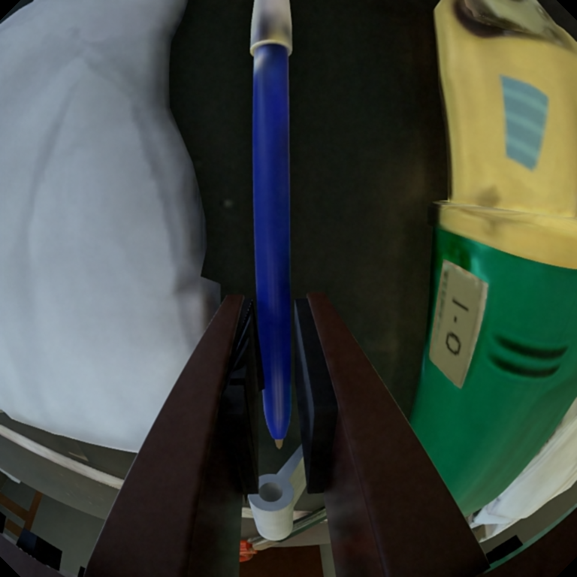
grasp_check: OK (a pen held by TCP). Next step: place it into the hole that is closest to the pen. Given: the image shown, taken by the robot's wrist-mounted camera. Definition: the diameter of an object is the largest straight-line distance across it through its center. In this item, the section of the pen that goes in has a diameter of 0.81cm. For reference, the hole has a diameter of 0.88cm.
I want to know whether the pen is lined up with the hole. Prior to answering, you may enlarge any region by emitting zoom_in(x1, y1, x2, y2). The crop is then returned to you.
zoom_in(230, 380, 360, 510)
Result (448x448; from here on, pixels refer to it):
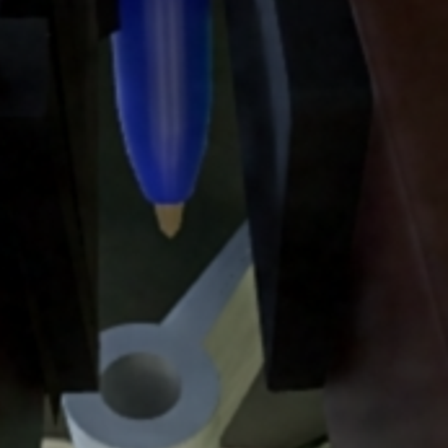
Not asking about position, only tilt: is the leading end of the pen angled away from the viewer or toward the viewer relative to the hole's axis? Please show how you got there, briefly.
If it were straight, the pen would be seen about 35° from end-on
It's seen about 39° from end-on
Its back end leans 39 - 35 = 4° away from the viewer, so its leading end points toward the viewer
Answer: toward
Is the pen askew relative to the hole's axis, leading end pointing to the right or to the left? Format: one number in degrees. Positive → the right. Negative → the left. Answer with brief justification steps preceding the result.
Leading end at (170, 238)
20 mm back along its center line: (163, 98)
If it were straight, that would be at (165, 107)
The difference has a component of 0.8 px to the left
At about 11.54 px/mm, that's 0.8 / 11.54 = 0.1 mm
Its back end leans asin(0.1 / 20) = 0° that way
Answer: 0
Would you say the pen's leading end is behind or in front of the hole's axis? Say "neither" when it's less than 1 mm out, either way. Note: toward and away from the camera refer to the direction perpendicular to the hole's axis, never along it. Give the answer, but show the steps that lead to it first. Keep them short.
Leading end at (170, 238), hole at (140, 385)
Gap along the axis ≈ 17.4 mm
Pushed straight in, it lands at (174, 321)
Its miss has a component of 62.5 px away from the viewer
Scale that way ≈ 7.4 px/mm
Offset = 62.5 / 7.4 = 8.4 mm
Answer: behind
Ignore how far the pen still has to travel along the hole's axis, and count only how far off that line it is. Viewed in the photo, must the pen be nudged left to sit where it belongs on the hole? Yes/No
Yes
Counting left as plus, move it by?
4.2 mm
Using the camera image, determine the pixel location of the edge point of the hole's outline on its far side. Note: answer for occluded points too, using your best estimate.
(138, 352)
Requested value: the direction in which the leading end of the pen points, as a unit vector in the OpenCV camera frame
[0.01, 0.96, 0.30]
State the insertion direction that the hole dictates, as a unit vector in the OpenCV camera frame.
[0.00, 0.94, 0.35]
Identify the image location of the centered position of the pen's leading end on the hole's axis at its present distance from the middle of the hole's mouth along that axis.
(132, 308)
